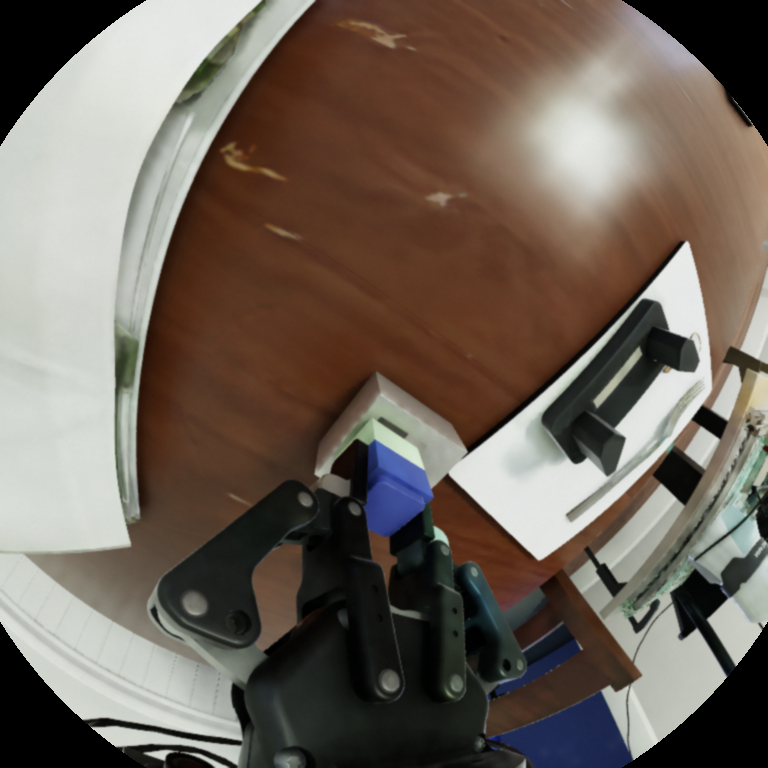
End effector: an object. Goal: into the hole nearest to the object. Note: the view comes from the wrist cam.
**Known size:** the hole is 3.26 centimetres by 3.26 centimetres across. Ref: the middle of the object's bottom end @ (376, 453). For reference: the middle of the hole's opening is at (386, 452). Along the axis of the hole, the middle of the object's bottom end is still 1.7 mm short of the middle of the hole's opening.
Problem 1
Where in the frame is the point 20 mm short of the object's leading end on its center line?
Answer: (379, 477)
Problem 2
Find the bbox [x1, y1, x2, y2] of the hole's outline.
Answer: [344, 416, 427, 484]
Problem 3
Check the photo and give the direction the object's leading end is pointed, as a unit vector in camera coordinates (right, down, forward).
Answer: [-0.10, -0.39, 0.92]
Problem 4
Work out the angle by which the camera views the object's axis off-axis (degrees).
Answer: 35.9
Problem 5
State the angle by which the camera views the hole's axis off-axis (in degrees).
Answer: 34.8
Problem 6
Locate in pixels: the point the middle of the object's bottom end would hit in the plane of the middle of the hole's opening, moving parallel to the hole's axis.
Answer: (376, 451)
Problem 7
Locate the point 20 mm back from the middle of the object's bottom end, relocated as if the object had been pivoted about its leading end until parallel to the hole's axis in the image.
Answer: (379, 476)
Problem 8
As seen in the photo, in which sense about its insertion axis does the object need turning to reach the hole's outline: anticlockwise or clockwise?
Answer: anticlockwise
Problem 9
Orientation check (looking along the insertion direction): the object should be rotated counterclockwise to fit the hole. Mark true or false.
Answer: True
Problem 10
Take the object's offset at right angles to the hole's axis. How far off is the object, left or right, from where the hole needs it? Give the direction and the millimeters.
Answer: 5 mm left
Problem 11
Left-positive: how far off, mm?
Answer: 5 mm
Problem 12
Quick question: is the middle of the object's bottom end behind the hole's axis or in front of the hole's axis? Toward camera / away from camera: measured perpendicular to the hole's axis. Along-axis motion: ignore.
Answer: In front
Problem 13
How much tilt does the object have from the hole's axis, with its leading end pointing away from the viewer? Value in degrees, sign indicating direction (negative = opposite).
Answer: -1.3
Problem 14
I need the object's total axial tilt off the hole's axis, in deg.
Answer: 1.3
